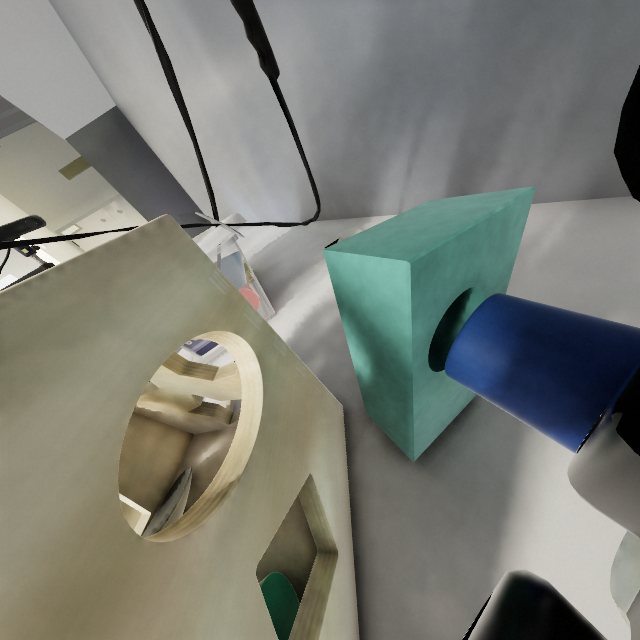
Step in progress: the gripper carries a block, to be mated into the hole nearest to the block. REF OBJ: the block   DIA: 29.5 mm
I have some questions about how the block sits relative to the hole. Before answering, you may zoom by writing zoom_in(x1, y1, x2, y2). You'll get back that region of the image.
zoom_in(350, 200, 640, 490)
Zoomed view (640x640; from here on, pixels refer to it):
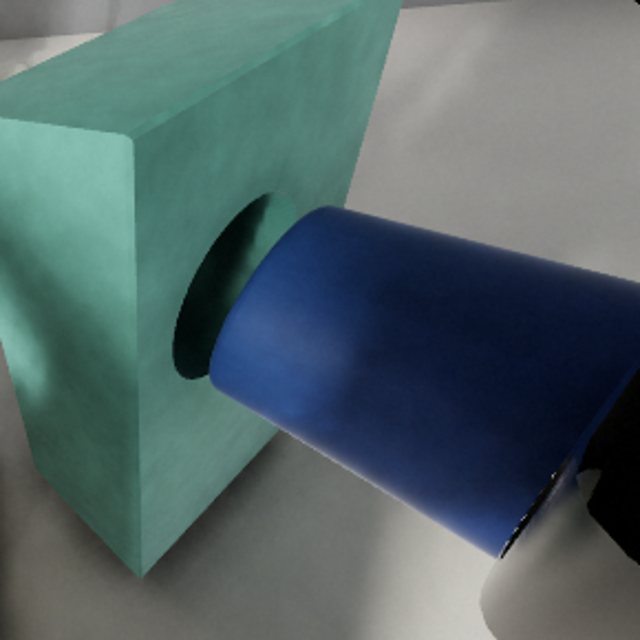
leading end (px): (268, 301)
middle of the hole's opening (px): (237, 291)
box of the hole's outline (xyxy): [172, 191, 296, 379]
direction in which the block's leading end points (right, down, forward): [-0.54, -0.41, 0.73]
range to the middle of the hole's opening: 7.9 cm
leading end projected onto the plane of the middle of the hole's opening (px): (239, 290)
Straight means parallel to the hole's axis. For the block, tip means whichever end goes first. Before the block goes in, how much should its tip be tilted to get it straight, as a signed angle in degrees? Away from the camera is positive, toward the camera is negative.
+4°
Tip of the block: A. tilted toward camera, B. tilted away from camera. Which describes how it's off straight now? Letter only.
A
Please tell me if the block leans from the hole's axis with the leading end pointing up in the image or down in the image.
up
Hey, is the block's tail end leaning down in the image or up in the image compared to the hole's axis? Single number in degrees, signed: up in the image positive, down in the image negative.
-3
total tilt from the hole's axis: 5°
